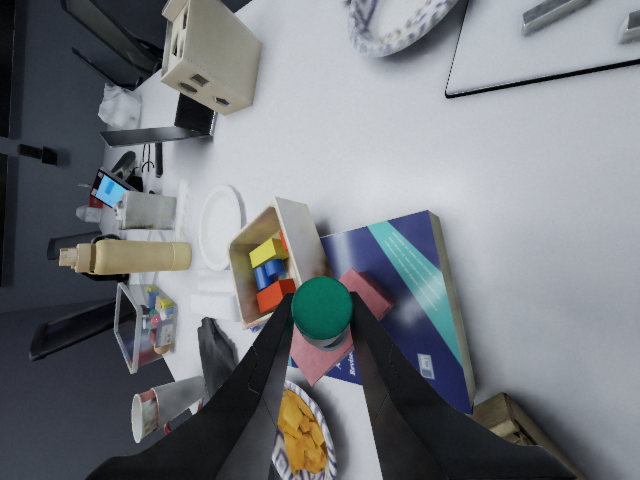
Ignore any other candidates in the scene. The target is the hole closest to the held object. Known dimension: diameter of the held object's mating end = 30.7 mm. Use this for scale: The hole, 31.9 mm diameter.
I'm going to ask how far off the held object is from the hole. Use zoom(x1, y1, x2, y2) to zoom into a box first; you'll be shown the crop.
zoom(250, 270, 360, 380)
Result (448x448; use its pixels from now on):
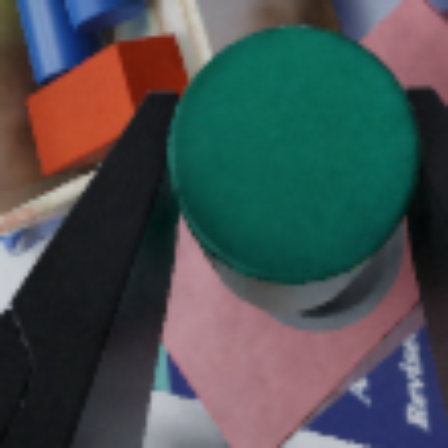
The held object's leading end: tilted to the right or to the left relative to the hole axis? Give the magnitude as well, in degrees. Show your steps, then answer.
Leading end at (287, 218)
50 mm back along its center line: (286, 150)
If it were straight, that would be at (206, 205)
The difference has a component of 76.1 px to the right
At about 7.58 px/mm, that's 76.1 / 7.58 = 10.0 mm
Its rear end leans asin(10.0 / 50) = 12° that way, so its leading end points to the left
Answer: 12° left
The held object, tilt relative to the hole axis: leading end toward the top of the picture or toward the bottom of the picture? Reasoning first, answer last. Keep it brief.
Leading end at (287, 218)
50 mm back along its center line: (286, 150)
If it were straight, that would be at (206, 205)
The difference has a component of 54.5 px toward the top of the picture
At about 8.32 px/mm, that's 54.5 / 8.32 = 6.6 mm
Its rear end leans asin(6.6 / 50) = 8° that way, so its leading end points toward the bottom of the picture
Answer: down
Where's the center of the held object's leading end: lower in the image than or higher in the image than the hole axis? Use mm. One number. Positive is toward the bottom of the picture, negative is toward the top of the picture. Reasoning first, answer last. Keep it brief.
Leading end at (287, 218), hole at (316, 231)
Gap along the axis ≈ 26.7 mm
Pushed straight in, it lands at (312, 222)
Its miss has a component of 8.8 px toward the top of the picture
Scale that way ≈ 5.17 px/mm
Offset = 8.8 / 5.17 = 1.7 mm
Answer: -1.7
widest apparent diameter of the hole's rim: 165 px
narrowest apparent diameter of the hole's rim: 149 px
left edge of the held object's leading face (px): (202, 216)
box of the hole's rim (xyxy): [242, 152, 392, 317]
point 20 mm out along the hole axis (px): (297, 229)
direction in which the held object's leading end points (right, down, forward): [0.00, 0.53, 0.85]
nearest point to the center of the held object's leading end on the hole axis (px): (290, 228)
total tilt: 14°
